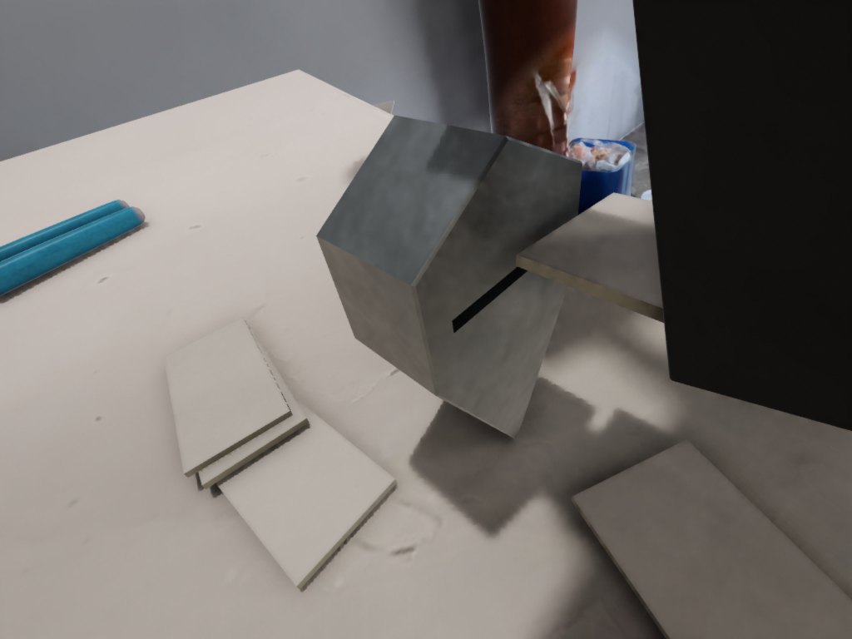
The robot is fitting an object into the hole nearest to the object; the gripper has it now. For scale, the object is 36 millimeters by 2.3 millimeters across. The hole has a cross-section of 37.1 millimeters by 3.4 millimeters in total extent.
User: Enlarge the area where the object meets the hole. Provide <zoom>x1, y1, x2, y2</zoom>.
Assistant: <zoom>350, 30, 700, 380</zoom>
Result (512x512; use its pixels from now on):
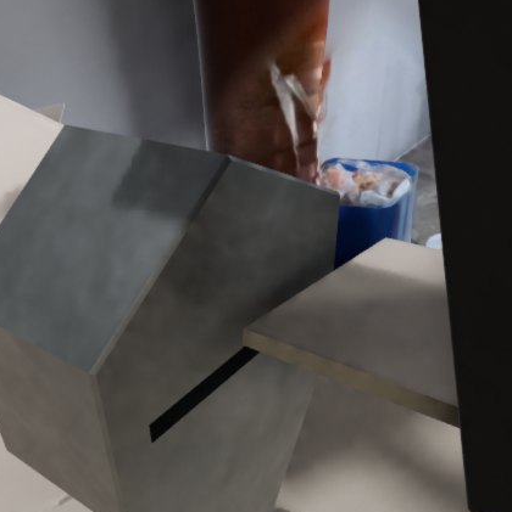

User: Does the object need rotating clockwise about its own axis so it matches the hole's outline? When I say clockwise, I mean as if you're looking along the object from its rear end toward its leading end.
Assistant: No

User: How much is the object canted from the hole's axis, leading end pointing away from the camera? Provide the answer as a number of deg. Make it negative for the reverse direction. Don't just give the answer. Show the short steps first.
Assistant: Leading end at [321, 285]
10 mm back along its center line: [390, 306]
If it were straight, that would be at [390, 306]
The difference has a component of 0.0 px further from the camera
At about 2.71 px/mm, that's 0.0 / 2.71 = 0.0 mm
Its rear end leans asin(0.0 / 10) = 0° that way
=> 0

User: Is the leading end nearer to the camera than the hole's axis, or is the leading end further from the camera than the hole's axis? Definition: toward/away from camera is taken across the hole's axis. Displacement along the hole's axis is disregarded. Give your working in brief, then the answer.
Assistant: Leading end at [321, 285], hole at [237, 362]
Gap along the axis ≈ 5.8 mm
Pushed straight in, it lands at [285, 274]
Its miss has a component of 11.9 px further from the camera
Scale that way ≈ 3.37 px/mm
Offset = 11.9 / 3.37 = 3.5 mm
=> Further

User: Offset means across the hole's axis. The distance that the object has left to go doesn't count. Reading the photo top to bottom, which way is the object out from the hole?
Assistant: Toward the top
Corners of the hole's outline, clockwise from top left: [149, 425], [310, 292], [308, 310], [151, 443]
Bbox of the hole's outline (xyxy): [149, 292, 310, 443]
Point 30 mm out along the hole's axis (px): [447, 450]
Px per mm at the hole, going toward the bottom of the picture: 7.0
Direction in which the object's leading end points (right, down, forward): [-0.70, -0.39, 0.60]
